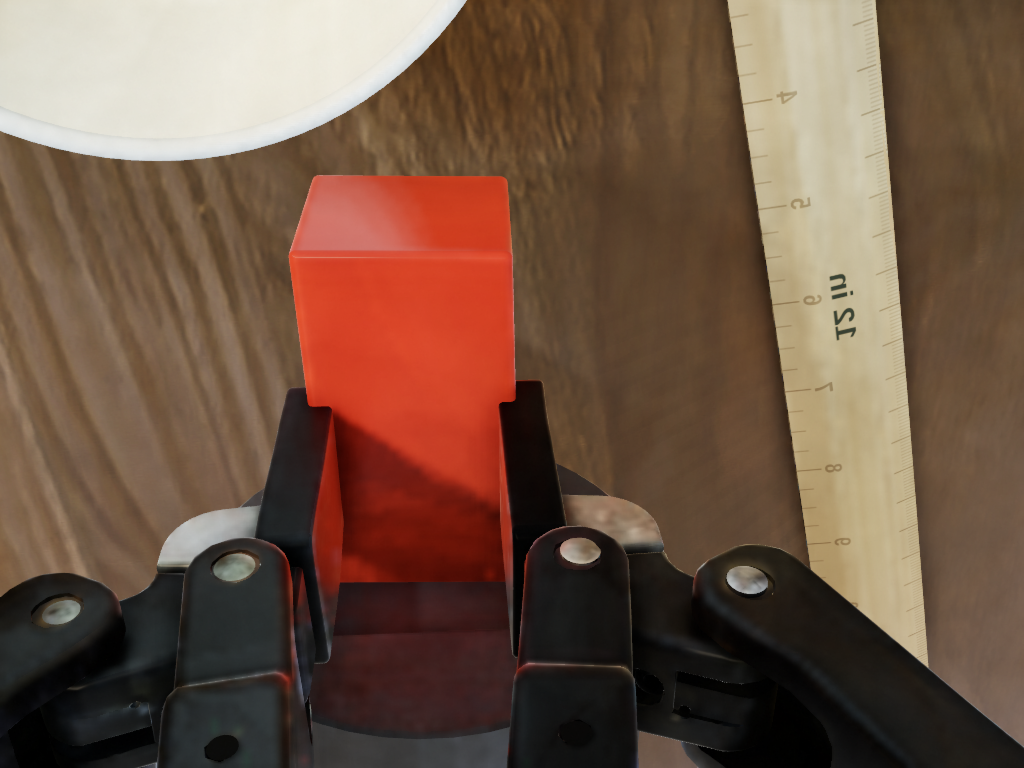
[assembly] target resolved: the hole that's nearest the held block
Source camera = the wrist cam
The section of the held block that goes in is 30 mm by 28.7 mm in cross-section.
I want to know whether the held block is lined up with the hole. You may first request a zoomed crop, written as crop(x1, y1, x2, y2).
crop(100, 170, 690, 760)
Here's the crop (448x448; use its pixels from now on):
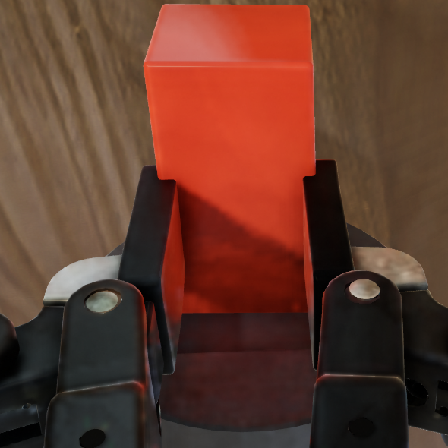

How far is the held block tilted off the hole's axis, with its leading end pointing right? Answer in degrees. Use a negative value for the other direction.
+1

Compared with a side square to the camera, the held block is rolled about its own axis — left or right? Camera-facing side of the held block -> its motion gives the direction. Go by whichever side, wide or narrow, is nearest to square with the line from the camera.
Left

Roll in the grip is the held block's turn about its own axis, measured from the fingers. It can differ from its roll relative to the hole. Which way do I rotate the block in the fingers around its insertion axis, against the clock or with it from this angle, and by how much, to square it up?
Against the clock, 2°

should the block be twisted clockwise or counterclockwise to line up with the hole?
counterclockwise

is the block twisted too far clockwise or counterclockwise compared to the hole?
clockwise

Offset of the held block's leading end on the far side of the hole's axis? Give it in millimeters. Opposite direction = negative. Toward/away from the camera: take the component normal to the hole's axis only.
+5

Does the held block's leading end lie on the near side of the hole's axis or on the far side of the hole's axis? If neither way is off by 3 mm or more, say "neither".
Far side

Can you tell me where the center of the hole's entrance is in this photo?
(250, 297)

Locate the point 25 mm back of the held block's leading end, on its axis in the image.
(246, 175)

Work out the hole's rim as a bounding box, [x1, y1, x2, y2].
[165, 249, 337, 354]

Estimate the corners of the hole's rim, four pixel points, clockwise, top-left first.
(173, 253), (322, 249), (337, 347), (165, 354)

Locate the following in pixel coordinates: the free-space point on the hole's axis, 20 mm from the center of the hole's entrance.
(249, 221)

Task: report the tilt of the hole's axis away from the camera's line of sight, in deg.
51

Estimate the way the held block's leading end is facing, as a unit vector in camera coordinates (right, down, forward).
[-0.02, 0.86, 0.52]

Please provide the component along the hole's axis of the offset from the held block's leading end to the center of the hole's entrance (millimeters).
3

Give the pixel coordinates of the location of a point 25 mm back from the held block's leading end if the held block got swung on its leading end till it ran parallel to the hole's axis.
(247, 174)

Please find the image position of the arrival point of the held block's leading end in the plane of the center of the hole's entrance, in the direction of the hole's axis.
(249, 283)

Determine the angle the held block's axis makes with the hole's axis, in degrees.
1
